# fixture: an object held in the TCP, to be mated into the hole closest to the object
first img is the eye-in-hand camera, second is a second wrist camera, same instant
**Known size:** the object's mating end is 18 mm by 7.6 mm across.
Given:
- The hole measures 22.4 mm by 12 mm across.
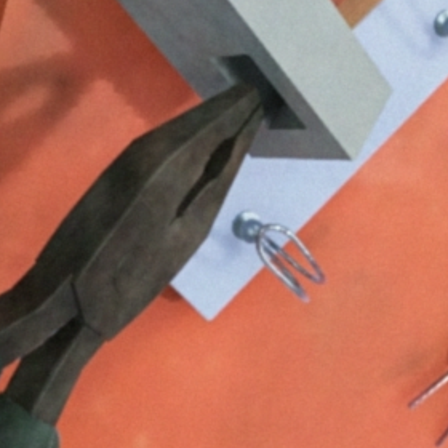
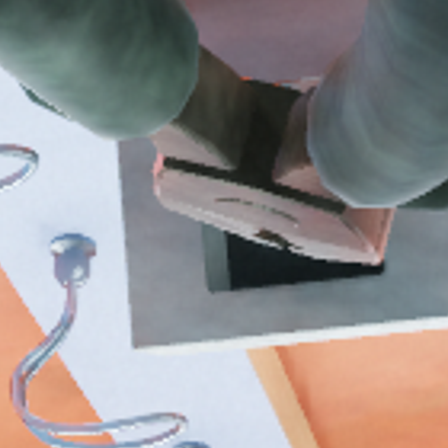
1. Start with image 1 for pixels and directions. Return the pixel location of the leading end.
[253, 97]
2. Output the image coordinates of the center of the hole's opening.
[258, 93]
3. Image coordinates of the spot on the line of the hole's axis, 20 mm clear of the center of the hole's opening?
[209, 169]
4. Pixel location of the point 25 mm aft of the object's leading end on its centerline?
[177, 183]
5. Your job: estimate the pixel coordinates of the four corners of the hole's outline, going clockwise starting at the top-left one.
[208, 57], [248, 53], [308, 129], [267, 129]
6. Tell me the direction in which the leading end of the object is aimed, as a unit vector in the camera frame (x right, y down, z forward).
[0.57, -0.62, 0.54]
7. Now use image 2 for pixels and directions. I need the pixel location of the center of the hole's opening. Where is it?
[291, 235]
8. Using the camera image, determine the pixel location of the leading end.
[292, 232]
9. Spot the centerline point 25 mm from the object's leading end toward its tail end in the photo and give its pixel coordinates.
[282, 195]
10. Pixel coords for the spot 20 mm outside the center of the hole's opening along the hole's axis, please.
[262, 218]
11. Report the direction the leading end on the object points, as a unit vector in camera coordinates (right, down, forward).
[0.08, 0.30, 0.95]
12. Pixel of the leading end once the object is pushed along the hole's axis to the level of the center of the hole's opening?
[294, 234]
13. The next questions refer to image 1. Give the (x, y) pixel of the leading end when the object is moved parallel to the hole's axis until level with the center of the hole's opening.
[257, 92]
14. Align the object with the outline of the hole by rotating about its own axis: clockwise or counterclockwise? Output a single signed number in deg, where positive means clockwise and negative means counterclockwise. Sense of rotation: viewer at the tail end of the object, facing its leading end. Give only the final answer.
-21
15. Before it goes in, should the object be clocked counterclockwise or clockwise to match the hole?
counterclockwise
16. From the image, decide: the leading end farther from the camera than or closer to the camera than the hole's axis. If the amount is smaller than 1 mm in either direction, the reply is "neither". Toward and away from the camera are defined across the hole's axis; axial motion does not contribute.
neither
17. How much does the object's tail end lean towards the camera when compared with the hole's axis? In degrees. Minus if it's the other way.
1
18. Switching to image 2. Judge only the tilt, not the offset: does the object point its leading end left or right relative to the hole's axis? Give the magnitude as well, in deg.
7 deg left
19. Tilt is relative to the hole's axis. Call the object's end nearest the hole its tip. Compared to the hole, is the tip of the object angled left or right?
Left.
